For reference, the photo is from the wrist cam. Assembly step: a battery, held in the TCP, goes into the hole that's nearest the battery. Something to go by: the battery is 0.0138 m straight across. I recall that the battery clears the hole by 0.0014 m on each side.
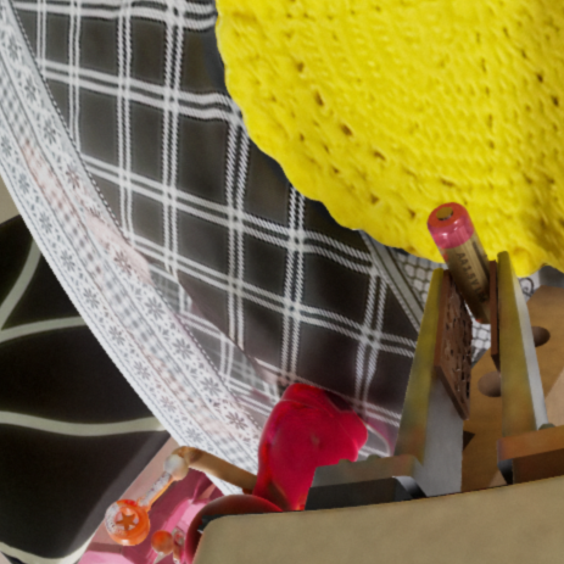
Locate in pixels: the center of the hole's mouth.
(497, 383)
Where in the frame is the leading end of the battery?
(491, 310)
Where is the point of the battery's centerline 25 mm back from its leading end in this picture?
(469, 266)
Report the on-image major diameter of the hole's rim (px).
40
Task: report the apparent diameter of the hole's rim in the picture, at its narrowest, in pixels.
26
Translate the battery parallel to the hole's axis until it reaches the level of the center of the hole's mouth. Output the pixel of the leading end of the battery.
(501, 382)
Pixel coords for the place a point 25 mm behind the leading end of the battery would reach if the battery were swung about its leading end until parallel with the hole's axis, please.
(482, 251)
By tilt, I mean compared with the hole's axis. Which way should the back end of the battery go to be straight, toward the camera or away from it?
Away from the camera, by 17°.
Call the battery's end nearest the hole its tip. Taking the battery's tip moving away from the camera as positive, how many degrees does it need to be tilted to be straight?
-17°
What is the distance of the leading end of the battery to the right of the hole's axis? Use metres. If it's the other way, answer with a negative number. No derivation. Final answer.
0.0017
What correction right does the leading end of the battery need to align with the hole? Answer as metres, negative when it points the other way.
-0.0017
